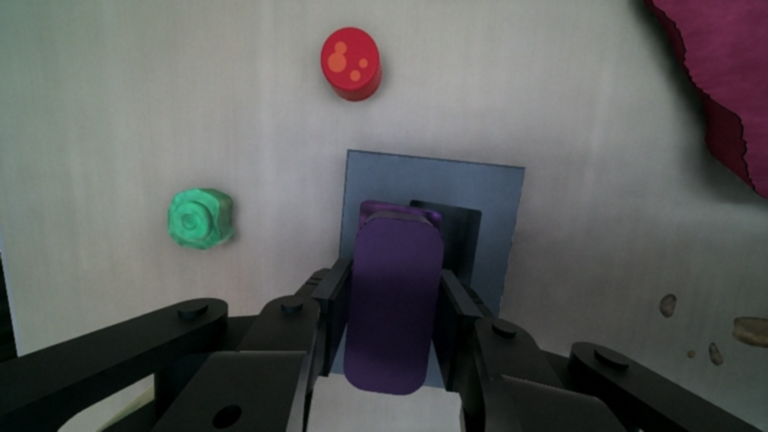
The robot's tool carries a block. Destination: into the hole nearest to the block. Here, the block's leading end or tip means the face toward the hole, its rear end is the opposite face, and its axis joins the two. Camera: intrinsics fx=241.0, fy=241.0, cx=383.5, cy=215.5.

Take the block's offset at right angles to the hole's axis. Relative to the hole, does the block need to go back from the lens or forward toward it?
Back from the lens, 4.7 mm.

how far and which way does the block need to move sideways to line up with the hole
20.1 mm right

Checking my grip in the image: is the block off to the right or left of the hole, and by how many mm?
Left, 20.1 mm

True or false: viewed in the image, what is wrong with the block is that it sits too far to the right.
False
